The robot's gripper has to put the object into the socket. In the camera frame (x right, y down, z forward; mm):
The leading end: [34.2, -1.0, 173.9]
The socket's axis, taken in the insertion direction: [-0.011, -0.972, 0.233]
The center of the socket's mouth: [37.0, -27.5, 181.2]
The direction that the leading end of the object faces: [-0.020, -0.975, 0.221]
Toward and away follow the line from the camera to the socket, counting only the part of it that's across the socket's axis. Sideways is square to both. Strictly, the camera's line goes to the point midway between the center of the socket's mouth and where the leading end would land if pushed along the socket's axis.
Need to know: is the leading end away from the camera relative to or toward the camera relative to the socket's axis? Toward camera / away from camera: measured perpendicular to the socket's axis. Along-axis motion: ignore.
Toward
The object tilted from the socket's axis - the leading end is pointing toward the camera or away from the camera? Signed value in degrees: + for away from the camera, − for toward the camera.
-1
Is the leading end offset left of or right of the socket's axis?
Left
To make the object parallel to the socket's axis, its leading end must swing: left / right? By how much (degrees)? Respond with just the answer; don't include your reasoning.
0°
